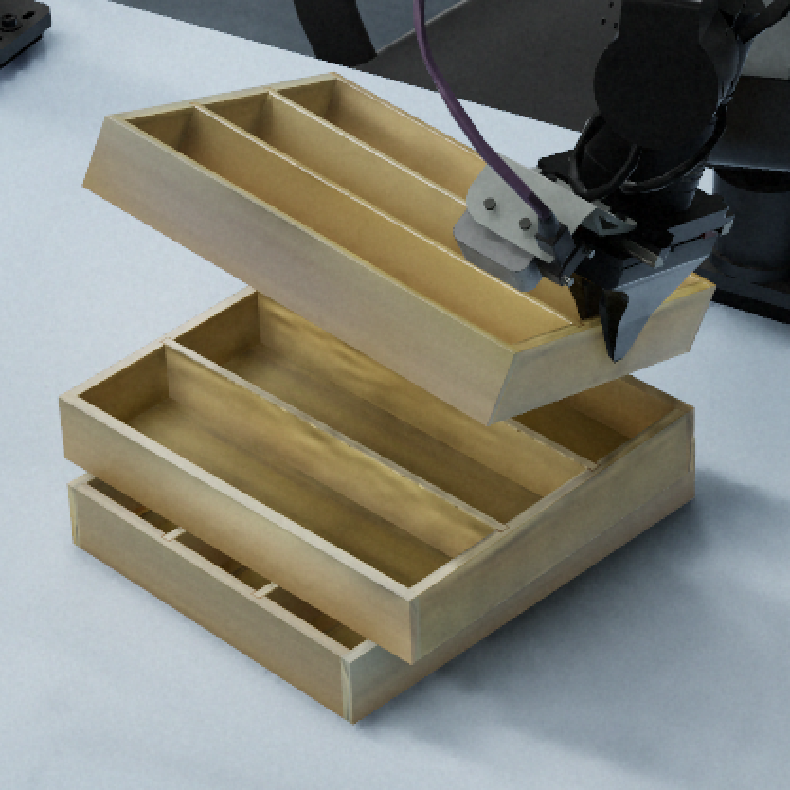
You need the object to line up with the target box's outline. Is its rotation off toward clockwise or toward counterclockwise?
It's off toward counterclockwise.
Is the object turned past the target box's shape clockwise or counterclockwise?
counterclockwise
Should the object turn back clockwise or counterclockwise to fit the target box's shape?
clockwise
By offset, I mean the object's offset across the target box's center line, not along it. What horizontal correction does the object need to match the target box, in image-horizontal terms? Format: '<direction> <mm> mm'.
left 11 mm
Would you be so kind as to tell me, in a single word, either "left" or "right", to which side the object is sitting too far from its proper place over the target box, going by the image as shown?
right
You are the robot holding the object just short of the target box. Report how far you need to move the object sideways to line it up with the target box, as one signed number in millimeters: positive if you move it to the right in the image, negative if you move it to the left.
-11 mm
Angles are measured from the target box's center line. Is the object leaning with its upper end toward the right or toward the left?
Its upper end is leaning toward the right.
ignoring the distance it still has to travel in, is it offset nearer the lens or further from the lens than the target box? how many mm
further from the lens, 20 mm
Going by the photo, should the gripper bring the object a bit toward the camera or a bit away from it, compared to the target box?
A bit toward the camera, 20 mm.
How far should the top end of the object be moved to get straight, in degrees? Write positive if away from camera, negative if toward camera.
-11°
